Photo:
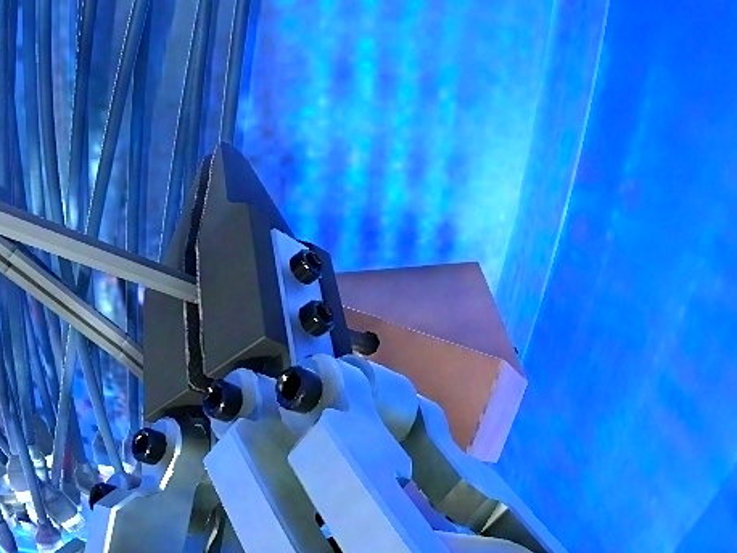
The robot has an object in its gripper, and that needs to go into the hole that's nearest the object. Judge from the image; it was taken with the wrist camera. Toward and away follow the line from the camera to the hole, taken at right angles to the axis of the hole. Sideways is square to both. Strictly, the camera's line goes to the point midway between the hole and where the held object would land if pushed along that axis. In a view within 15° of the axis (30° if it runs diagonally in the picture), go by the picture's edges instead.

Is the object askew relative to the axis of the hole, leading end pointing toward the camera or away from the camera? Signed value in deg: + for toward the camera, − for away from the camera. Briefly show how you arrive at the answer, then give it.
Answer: If it were straight, the object would be seen about 26° from end-on
It's seen about 38° from end-on
Its tail end leans 38 - 26 = 12° away from the camera, so its leading end points toward the camera
=> +12
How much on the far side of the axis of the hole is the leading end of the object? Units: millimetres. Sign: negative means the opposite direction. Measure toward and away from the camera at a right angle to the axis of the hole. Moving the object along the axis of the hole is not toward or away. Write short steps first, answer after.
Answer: Leading end at x=358, y=341, hole at x=367, y=343
Gap along the axis ≈ 0.3 mm
Pushed straight in, it lands at x=359, y=342
Its miss has a component of 8.0 px away from the camera
Scale that way ≈ 4.26 px/mm
Offset = 8.0 / 4.26 = 1.9 mm
=> +1.9
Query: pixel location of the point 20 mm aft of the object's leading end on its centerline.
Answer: x=296, y=322
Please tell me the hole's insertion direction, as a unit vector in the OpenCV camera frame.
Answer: [0.48, 0.34, 0.81]
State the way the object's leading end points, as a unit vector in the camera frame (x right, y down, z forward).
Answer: [0.66, 0.30, 0.69]
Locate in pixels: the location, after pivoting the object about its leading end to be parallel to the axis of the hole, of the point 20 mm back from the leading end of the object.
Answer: x=315, y=319
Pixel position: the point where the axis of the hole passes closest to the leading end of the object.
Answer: x=367, y=343
